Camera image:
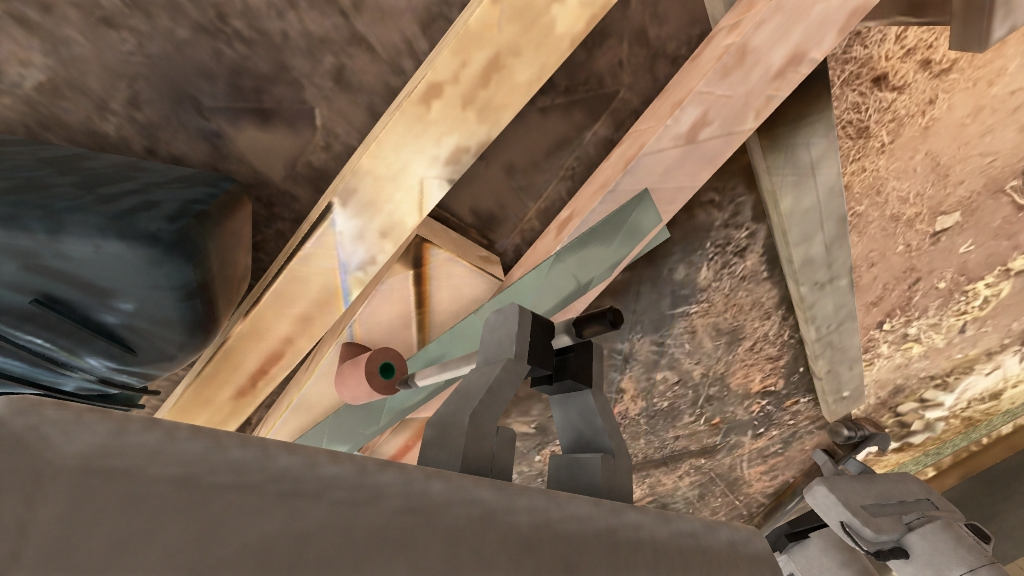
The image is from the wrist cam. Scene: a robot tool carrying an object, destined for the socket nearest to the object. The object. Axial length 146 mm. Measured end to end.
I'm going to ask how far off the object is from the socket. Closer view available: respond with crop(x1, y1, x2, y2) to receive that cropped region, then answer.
crop(360, 340, 460, 440)
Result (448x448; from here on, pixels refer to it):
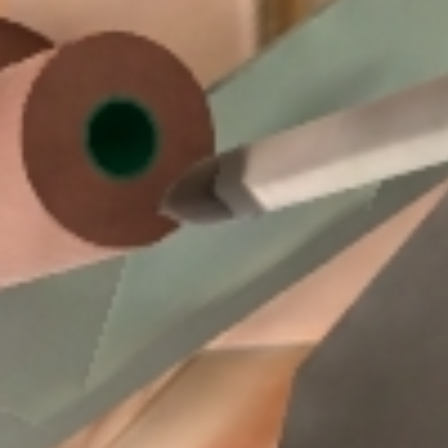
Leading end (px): x=157, y=209
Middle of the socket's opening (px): x=122, y=137
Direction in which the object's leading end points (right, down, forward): [-0.62, 0.31, 0.72]
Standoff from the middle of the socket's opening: 2.1 mm
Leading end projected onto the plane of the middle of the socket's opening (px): x=147, y=212
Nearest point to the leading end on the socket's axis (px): x=131, y=134

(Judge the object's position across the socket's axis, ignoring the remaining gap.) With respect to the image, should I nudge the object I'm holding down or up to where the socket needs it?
up

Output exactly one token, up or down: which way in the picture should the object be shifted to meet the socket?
up

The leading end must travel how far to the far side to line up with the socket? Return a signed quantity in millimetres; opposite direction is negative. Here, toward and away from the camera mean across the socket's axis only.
-0.6

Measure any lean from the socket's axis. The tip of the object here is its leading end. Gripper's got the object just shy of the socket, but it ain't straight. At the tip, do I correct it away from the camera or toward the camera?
Toward

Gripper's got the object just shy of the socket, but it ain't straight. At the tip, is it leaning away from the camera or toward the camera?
Away
